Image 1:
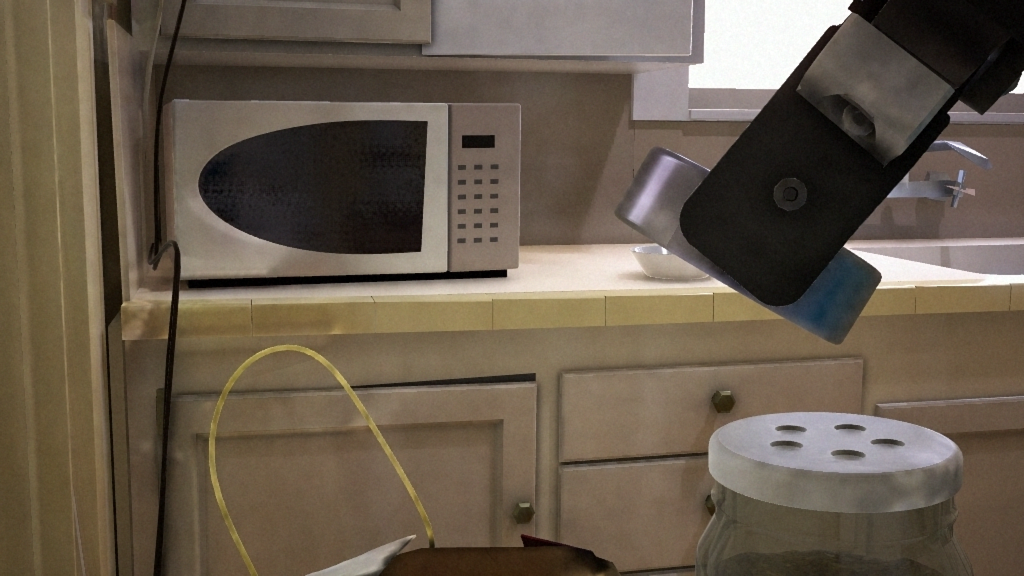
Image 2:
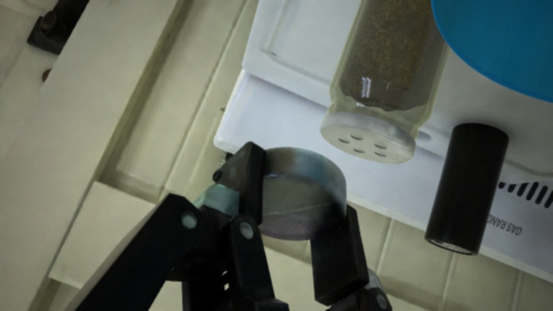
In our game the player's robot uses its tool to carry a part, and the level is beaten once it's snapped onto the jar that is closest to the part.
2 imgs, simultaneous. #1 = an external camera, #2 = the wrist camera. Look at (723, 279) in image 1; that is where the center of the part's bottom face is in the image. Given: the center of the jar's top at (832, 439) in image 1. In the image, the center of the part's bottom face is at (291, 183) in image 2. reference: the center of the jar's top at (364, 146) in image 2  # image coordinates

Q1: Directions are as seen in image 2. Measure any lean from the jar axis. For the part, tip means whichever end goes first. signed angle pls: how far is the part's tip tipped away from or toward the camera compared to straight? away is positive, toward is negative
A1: +28.3°
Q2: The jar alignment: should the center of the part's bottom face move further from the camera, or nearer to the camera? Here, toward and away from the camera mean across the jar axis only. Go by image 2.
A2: nearer
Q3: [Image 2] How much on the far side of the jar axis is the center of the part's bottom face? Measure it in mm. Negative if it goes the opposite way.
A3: 5.0
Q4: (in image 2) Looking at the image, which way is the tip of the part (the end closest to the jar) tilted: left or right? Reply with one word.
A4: left
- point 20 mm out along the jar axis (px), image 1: (834, 314)
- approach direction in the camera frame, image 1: [0.02, 0.99, 0.13]
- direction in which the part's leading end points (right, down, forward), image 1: [-0.50, 0.86, 0.13]
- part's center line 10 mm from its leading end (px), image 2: (288, 203)
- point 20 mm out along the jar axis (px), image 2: (348, 192)
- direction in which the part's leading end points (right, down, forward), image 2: [0.11, -0.74, 0.66]
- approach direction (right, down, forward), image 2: [0.35, -0.91, 0.22]
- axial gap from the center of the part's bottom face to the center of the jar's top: 23.5 mm
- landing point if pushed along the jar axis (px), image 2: (310, 131)
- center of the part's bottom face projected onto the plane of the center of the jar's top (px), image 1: (723, 412)
